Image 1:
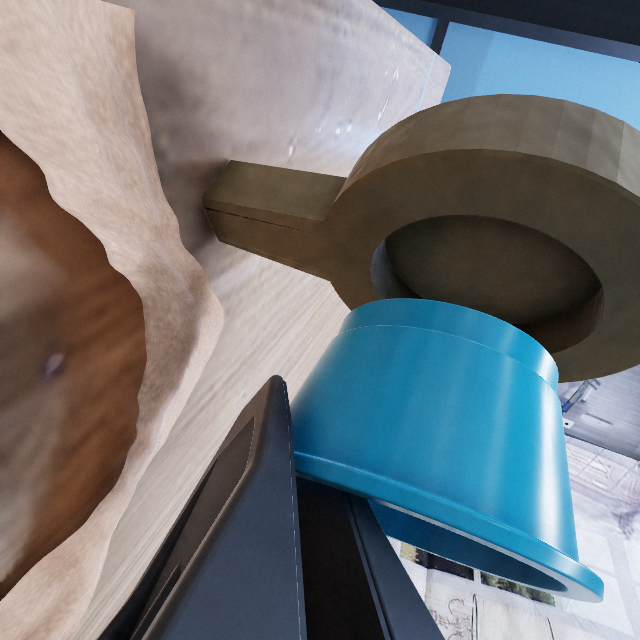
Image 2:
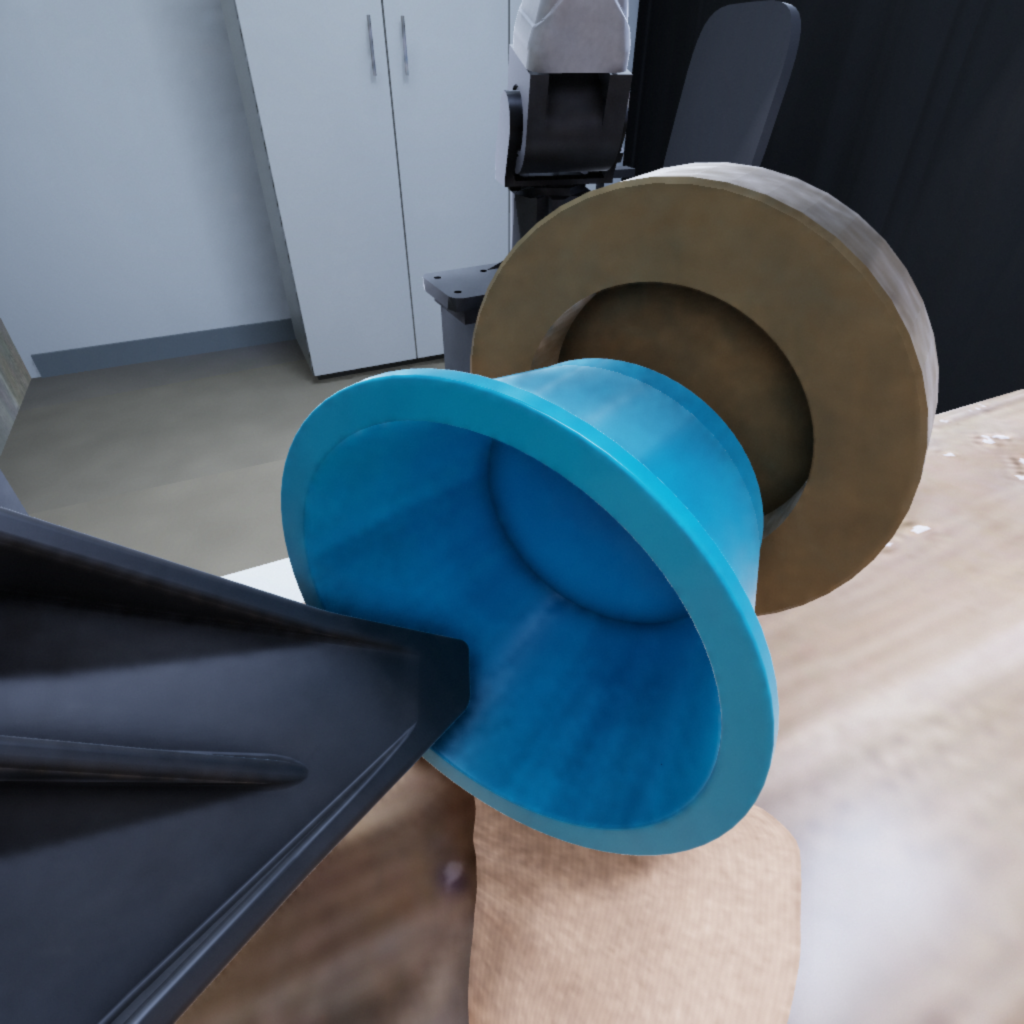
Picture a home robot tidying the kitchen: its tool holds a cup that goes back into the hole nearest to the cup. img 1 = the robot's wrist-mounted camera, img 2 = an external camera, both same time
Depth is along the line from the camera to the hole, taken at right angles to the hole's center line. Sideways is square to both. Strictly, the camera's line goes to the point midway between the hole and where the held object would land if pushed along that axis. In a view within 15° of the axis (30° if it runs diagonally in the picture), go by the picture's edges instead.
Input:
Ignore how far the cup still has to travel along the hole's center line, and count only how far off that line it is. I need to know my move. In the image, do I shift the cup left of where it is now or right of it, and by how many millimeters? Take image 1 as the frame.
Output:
Right of it, 3.8 mm
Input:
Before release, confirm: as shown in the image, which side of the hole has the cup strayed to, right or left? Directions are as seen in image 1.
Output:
Left
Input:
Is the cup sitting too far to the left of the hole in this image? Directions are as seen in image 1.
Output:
Yes
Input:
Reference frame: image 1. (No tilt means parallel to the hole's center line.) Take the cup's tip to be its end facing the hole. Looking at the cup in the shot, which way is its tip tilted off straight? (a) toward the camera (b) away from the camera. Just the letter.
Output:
a
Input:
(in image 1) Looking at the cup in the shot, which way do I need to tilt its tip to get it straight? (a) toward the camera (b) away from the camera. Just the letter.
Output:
b
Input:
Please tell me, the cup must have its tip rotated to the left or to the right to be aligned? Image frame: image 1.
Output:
To the right.
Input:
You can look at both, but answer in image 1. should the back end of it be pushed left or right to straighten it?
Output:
left
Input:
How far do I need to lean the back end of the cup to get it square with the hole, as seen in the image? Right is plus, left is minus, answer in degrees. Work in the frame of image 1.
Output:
-3°
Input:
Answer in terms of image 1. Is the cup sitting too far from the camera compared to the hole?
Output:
Yes
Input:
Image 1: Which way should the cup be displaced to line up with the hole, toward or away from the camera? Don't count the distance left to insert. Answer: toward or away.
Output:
toward
